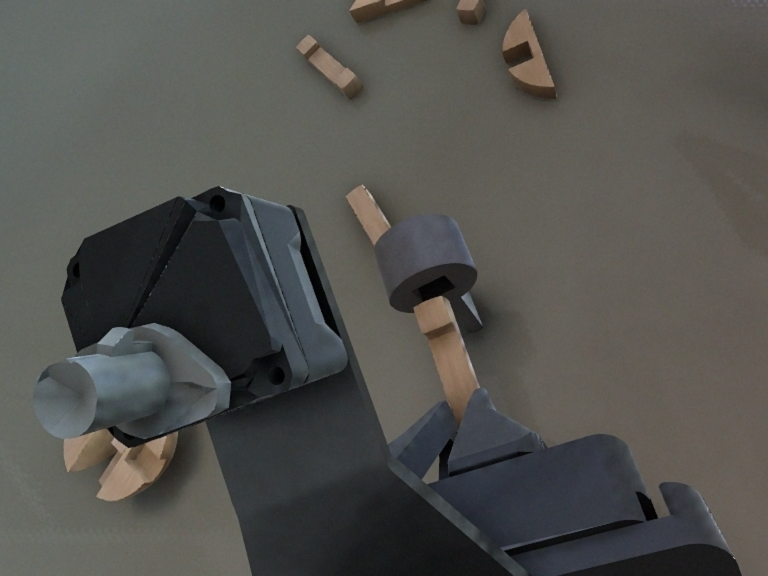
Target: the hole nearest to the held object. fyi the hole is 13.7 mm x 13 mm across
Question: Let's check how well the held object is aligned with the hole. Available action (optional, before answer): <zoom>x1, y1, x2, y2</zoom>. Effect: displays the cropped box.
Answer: <zoom>340, 230, 530, 420</zoom>
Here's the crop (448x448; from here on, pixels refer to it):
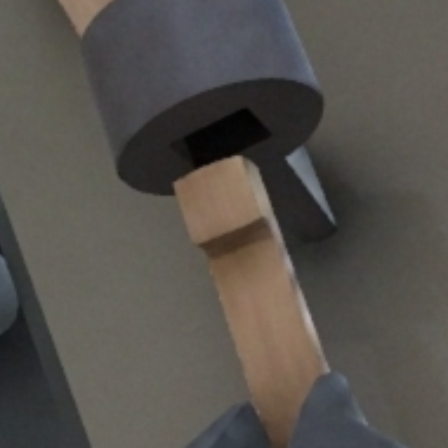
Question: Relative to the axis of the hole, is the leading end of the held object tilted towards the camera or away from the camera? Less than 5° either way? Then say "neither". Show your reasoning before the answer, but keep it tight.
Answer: Leading end at (213, 168)
30 mm back along its center line: (277, 354)
If it were straight, that would be at (278, 347)
The difference has a component of 8.4 px away from the camera
At about 2.2 px/mm, that's 8.4 / 2.2 = 3.8 mm
Its back end leans asin(3.8 / 30) = 7° that way, so its leading end points towards the camera
Answer: Towards
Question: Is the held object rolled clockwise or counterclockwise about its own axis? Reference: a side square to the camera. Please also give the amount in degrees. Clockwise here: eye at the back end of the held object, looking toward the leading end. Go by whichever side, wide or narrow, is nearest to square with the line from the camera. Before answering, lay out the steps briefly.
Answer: Across its leading end, its midline runs from (179, 182) to (246, 154)
Square to the camera, that would run from (178, 180) to (248, 156)
So it's rolled about 12° counterclockwise
Answer: Counterclockwise, 12°
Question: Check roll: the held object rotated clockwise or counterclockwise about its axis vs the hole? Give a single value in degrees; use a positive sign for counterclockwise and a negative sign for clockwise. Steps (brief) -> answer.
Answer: Across its leading end, its midline runs from (179, 182) to (246, 154)
Matched to the hole, that would run from (180, 182) to (246, 153)
So it's rolled about 1° clockwise
Answer: -1
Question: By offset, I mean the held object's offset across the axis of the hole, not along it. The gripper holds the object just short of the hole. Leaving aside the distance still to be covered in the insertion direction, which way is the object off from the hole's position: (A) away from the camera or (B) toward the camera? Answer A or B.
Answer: B
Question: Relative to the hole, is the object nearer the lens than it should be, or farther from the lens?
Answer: Nearer
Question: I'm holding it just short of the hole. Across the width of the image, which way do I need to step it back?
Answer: To the right.
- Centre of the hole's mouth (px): (221, 140)
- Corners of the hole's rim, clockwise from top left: (167, 144), (246, 106), (273, 135), (197, 171)
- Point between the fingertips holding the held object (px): (302, 424)
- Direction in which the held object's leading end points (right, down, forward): [-0.28, -0.89, 0.36]
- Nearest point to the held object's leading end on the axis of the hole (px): (233, 172)
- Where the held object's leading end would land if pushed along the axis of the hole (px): (201, 135)
